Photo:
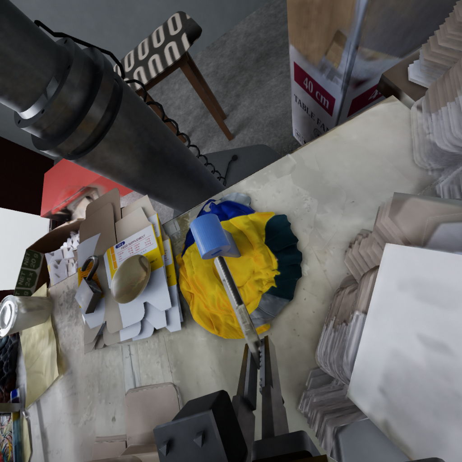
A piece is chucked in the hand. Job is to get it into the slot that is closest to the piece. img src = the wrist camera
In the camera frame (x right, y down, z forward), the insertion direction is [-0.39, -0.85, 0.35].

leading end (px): [218, 257]
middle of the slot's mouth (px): [216, 252]
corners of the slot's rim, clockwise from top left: [210, 255], [220, 249], [222, 250], [212, 255]
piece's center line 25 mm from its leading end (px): [228, 281]
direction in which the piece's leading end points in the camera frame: [-0.41, -0.85, 0.33]
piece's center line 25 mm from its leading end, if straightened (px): [227, 281]
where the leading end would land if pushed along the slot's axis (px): [217, 254]
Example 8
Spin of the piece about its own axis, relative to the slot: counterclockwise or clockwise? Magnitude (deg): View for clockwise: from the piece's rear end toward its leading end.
Hard to tell from this view: somewhere between 38° clockwise and 7° counterclockwise. I'd look again from closer, or from another side.
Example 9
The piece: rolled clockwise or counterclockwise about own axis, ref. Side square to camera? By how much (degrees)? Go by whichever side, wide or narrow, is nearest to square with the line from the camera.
Can't tell exactly from this view: somewhere between 5° counterclockwise and 49° counterclockwise. I'd look again from closer, or from another side.
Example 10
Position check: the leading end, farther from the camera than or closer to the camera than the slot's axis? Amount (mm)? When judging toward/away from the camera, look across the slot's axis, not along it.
Can't tell exactly from this view: probably between 3 mm closer and 12 mm farther. A closer look or another angle would help.
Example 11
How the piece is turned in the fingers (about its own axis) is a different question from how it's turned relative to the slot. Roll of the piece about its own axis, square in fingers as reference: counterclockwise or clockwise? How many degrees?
Unclear from this view: probably between 21° clockwise and 23° counterclockwise. I'd look again from closer, or from another side.
